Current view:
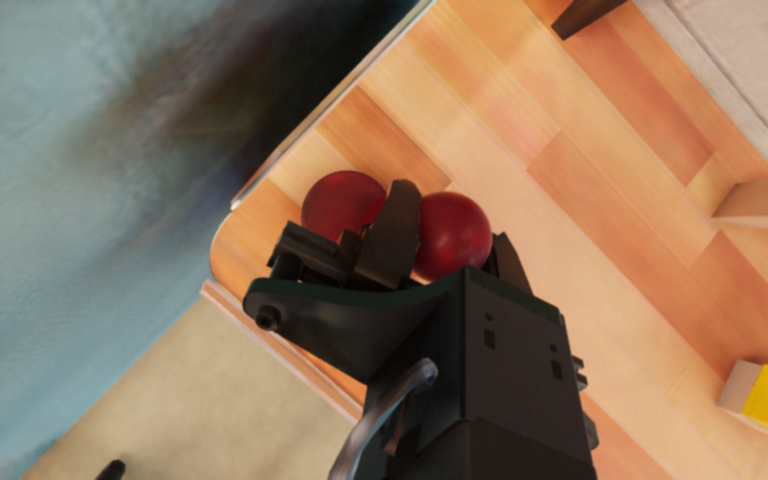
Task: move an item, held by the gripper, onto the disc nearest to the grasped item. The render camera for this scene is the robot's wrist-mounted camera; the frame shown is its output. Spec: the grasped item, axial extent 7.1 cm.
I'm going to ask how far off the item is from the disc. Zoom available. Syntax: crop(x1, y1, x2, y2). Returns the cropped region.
crop(280, 140, 560, 420)
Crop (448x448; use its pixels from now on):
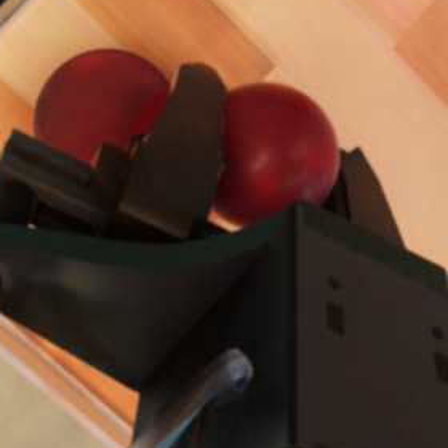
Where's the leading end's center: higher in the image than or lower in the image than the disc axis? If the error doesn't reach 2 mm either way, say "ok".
Lower
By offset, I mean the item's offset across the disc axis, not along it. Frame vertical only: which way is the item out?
Toward the bottom
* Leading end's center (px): [194, 154]
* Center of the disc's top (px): [110, 123]
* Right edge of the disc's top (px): [184, 124]
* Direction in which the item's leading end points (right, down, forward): [-0.23, -0.02, 0.97]
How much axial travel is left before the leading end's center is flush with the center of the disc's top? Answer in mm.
Unclear when looking along the axis: probably 0 to 9 mm. A side view would settle it.
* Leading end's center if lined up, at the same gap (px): [111, 123]
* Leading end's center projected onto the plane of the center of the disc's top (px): [193, 154]
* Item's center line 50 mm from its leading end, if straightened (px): [256, 157]
